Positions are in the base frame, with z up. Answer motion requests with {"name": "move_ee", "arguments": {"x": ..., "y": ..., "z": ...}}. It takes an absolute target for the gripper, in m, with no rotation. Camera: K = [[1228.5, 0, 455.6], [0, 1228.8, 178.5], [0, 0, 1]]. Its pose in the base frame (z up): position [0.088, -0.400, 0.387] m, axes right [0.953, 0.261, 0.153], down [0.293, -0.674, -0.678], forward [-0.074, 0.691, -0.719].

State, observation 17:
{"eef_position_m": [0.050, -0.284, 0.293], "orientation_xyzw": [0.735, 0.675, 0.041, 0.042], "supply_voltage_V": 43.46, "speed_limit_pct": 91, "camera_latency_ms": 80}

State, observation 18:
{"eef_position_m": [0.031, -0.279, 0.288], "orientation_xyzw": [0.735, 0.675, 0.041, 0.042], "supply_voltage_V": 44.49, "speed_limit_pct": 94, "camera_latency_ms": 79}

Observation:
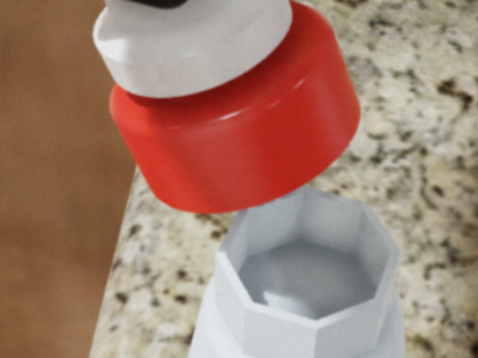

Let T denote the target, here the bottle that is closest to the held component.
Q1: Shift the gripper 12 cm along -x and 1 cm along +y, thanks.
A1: {"name": "move_ee", "arguments": {"x": -0.089, "y": -0.269, "z": 0.288}}

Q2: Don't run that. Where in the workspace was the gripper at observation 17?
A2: [0.050, -0.284, 0.293]

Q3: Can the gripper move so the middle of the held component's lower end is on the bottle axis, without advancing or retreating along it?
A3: {"name": "move_ee", "arguments": {"x": 0.043, "y": -0.286, "z": 0.288}}
